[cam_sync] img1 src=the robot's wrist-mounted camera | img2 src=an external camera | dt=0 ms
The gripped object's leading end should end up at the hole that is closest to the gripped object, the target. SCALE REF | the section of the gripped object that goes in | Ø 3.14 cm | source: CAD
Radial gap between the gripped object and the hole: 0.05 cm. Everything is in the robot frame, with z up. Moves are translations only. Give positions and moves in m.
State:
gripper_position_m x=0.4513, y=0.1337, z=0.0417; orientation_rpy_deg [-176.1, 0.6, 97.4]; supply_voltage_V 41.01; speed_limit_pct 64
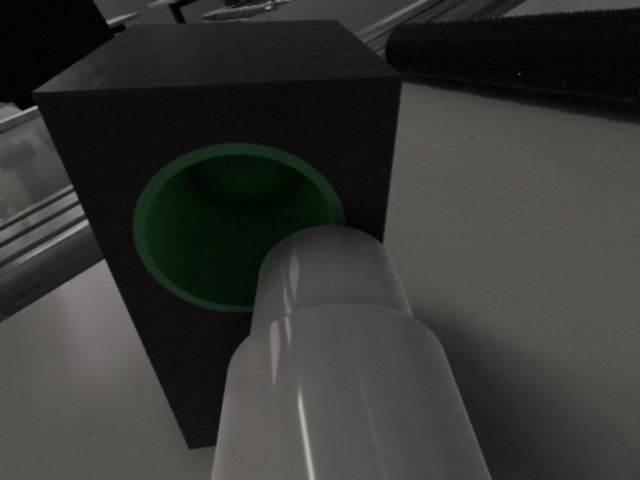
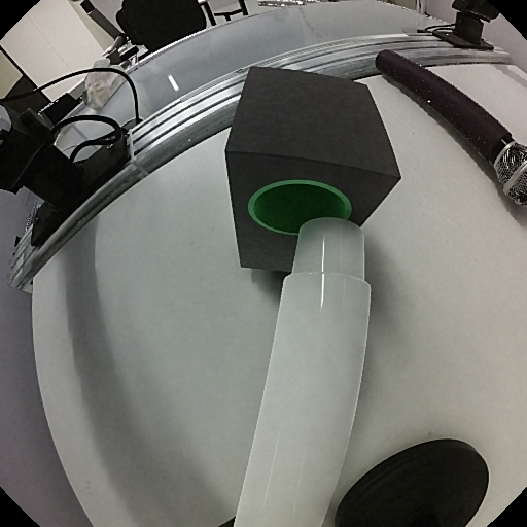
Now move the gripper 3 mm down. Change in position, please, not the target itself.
x=0.0000, y=0.0000, z=-0.0030
